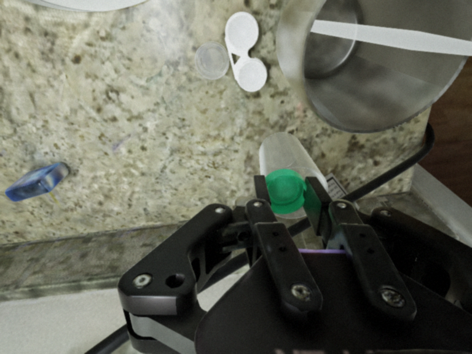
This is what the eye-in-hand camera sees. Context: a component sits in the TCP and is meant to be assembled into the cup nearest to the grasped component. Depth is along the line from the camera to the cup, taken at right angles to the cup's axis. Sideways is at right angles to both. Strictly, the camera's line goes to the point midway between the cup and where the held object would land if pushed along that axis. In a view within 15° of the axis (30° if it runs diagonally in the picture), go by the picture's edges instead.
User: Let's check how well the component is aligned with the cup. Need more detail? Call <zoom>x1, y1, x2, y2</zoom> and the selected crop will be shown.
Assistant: <zoom>190, 90, 380, 280</zoom>
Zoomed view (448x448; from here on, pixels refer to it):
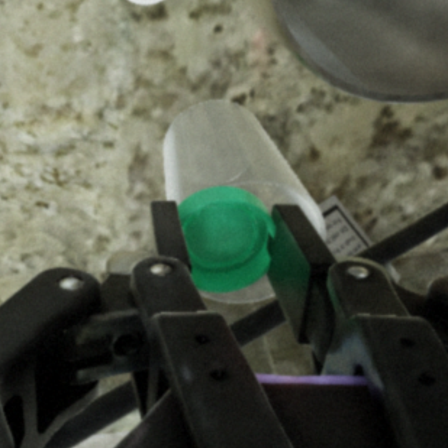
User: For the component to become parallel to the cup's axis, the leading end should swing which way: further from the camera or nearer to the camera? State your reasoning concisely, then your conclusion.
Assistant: If it were straight, the component would be seen about 37° from end-on
It's seen about 32° from end-on
Its back end leans 37 - 32 = 5° nearer to the camera, so its leading end points further from the camera
Final answer: Nearer
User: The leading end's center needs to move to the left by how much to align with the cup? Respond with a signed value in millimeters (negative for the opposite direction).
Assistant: -7.2
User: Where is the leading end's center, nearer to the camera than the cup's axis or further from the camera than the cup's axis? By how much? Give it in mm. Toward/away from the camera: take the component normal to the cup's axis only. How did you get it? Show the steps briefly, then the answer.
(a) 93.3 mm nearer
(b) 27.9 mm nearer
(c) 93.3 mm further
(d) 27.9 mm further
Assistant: Leading end at [218, 231], cup at [247, 246]
Gap along the axis ≈ 23.9 mm
Pushed straight in, it lands at [205, 188]
Its miss has a component of 67.9 px nearer to the camera
Scale that way ≈ 2.43 px/mm
Offset = 67.9 / 2.43 = 27.9 mm
Final answer: b
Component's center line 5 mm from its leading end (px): [221, 240]
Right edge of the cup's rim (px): [321, 224]
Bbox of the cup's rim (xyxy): [175, 184, 321, 300]
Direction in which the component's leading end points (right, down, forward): [0.02, -0.47, 0.88]
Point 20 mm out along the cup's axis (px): [261, 284]
